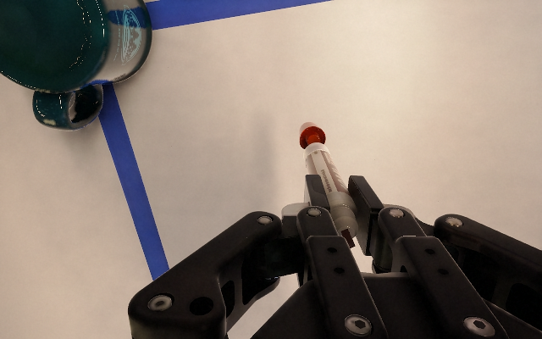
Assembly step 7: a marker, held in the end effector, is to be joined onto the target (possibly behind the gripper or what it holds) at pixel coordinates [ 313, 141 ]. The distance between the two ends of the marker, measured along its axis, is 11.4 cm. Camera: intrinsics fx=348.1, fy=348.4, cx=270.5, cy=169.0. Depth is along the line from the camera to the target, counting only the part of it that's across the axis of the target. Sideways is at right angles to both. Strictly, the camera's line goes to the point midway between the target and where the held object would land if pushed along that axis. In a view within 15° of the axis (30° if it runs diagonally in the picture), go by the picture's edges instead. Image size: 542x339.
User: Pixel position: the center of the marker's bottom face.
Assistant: [316, 154]
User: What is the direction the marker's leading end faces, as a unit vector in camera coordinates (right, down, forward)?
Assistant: [0.00, -0.35, 0.94]
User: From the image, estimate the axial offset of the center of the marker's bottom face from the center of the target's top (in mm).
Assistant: 1.4 mm
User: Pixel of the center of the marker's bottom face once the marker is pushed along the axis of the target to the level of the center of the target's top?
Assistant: [315, 154]
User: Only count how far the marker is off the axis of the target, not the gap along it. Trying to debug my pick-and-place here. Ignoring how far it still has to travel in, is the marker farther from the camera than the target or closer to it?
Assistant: Farther
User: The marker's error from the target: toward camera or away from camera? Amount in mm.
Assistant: Away from camera, 9.0 mm.
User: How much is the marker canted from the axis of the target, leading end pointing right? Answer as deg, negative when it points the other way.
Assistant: 1
